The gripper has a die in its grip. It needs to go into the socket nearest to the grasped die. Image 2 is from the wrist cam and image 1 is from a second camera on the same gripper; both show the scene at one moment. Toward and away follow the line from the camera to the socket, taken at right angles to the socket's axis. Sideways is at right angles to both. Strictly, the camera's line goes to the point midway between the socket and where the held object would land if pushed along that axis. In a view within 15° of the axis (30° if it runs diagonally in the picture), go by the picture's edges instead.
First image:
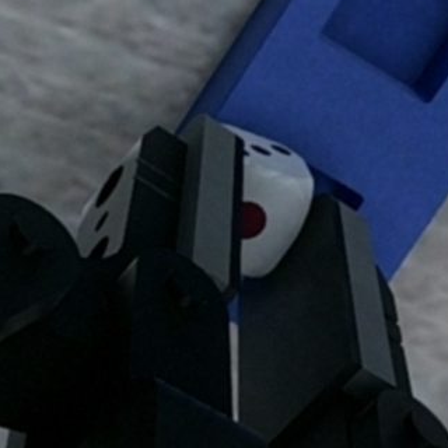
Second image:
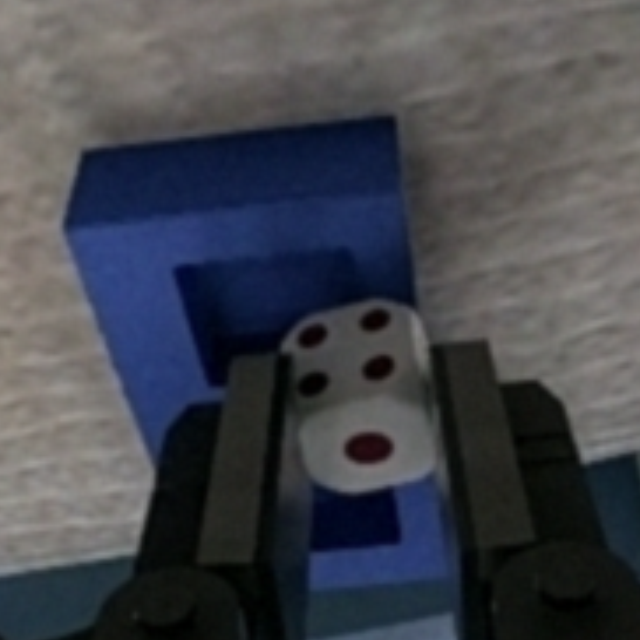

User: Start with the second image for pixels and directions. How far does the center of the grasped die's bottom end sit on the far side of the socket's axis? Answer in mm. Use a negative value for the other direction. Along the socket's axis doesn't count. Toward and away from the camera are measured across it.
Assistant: 2.0
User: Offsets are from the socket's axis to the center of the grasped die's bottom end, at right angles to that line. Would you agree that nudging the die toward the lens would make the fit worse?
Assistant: No
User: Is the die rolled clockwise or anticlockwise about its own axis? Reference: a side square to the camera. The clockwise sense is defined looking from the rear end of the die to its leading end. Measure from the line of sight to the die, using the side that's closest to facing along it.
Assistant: Anticlockwise
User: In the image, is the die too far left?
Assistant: No
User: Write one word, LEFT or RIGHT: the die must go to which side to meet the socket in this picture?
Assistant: LEFT
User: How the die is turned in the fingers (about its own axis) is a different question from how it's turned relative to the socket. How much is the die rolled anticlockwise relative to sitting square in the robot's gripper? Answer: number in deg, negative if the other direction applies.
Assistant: 13
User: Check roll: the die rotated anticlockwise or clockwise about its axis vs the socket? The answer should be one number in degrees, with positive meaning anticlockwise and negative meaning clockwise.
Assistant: 10
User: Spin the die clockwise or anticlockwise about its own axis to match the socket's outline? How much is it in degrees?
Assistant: 10° clockwise
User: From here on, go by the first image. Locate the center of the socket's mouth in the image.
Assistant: (273, 221)
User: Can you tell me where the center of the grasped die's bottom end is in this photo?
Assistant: (233, 178)
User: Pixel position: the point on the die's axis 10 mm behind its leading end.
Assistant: (241, 203)
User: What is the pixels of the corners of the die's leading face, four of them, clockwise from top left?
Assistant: (205, 114), (300, 149), (260, 241), (165, 207)
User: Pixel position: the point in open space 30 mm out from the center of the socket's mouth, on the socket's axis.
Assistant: (309, 310)
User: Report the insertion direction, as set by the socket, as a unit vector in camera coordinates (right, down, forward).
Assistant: [-0.10, -0.20, 0.97]
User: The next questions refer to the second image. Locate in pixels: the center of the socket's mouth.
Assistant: (275, 321)
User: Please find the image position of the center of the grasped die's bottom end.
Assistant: (362, 348)
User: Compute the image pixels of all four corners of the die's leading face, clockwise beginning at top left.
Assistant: (279, 320), (407, 287), (441, 375), (321, 404)
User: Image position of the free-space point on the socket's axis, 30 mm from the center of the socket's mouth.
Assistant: (270, 519)
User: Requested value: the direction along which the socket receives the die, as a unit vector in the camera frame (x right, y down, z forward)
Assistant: [-0.08, -0.63, 0.77]
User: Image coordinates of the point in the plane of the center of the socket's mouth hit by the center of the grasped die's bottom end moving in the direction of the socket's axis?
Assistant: (361, 333)
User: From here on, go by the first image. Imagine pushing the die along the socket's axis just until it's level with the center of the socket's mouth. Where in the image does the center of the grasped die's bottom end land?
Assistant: (230, 172)
